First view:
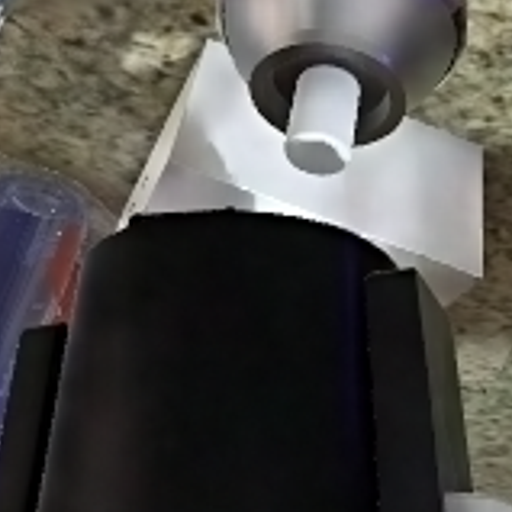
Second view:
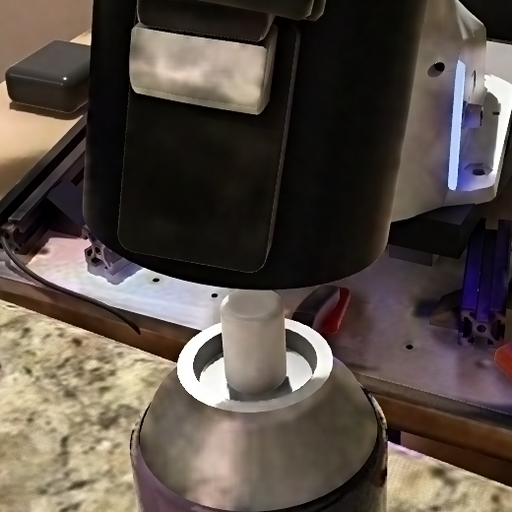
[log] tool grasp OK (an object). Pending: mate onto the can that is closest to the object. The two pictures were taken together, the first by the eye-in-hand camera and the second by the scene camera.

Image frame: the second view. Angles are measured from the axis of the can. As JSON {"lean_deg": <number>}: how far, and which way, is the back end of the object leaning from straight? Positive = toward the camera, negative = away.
{"lean_deg": -5}

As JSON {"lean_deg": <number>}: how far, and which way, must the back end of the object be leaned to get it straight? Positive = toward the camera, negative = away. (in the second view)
{"lean_deg": 5}

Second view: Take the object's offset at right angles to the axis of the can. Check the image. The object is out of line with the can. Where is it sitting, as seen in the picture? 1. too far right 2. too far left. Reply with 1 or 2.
2

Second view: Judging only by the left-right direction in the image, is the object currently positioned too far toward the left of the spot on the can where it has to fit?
Yes

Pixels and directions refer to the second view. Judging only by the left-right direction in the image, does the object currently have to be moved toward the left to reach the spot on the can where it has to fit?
No

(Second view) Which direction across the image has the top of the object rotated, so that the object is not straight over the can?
Right

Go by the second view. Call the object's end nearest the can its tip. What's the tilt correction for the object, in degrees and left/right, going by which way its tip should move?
9° right

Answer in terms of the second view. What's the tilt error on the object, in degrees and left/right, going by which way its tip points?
9° left

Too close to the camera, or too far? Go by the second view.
Too close.

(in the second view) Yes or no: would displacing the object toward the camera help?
No

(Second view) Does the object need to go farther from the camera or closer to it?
Farther from the camera, by 9.3 mm.
